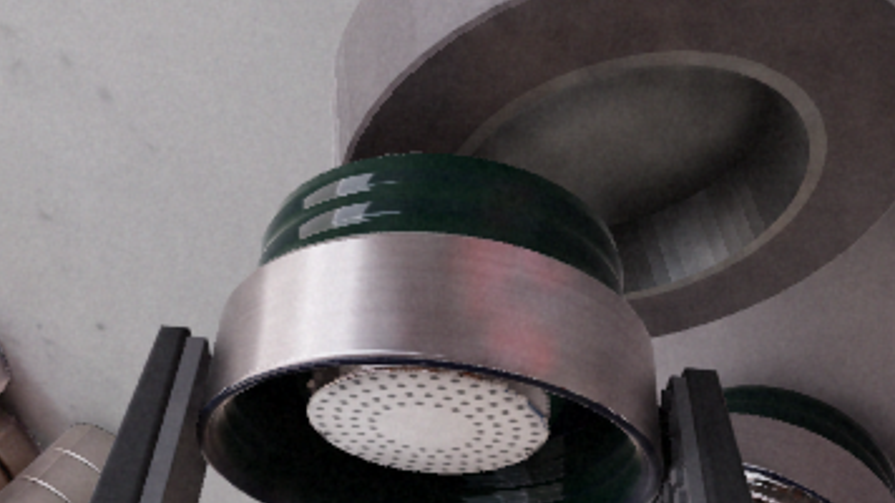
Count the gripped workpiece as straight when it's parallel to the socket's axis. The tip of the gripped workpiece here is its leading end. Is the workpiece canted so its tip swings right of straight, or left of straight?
Right

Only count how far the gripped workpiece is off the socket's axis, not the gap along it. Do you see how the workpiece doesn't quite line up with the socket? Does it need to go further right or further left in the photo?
It needs to go further right.
